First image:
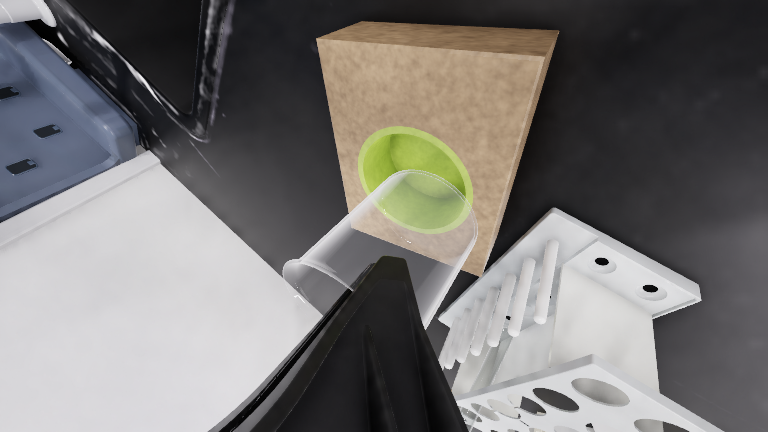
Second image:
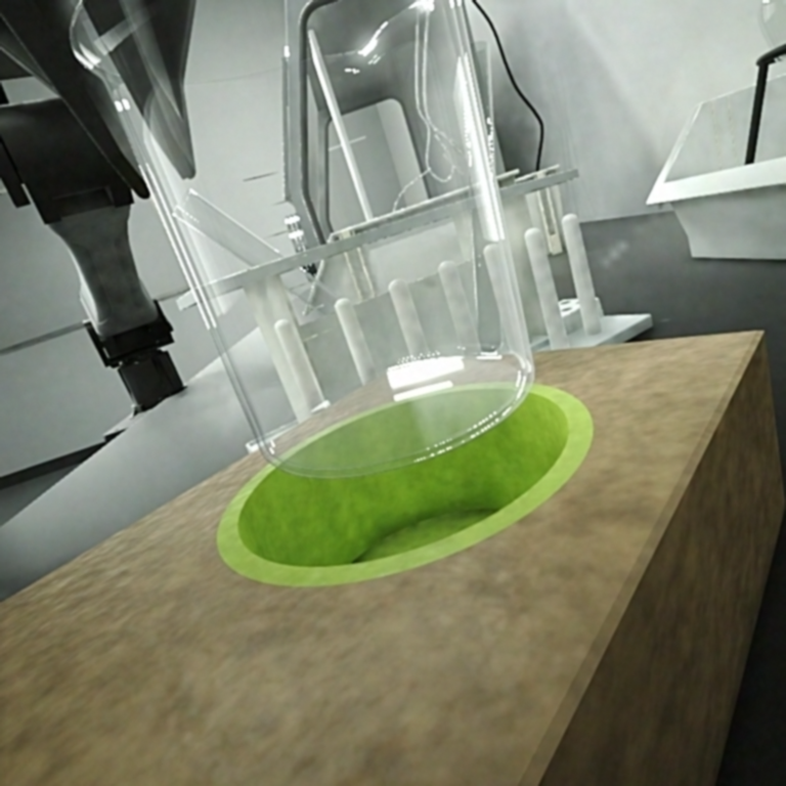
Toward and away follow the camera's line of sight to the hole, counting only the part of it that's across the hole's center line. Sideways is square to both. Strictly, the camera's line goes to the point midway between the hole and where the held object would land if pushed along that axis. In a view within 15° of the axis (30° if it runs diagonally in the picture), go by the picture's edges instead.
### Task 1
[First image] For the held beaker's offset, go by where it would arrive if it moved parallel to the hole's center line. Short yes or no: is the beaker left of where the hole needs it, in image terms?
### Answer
No
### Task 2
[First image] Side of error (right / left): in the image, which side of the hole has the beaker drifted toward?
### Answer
Right
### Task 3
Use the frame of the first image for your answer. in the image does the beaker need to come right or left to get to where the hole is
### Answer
left
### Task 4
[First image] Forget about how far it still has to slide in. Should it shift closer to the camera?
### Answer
Yes
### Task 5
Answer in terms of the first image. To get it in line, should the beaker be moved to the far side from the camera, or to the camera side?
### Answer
To the camera side, 9 mm.
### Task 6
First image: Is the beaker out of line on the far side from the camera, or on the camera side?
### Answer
On the far side from the camera, 9 mm.
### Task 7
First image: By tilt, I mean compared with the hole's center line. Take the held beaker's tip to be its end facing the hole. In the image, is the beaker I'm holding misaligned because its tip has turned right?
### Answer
Yes
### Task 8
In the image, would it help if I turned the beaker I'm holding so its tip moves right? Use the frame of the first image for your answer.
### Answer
No
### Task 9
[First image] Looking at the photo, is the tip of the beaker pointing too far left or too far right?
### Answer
It's pointing too far right.
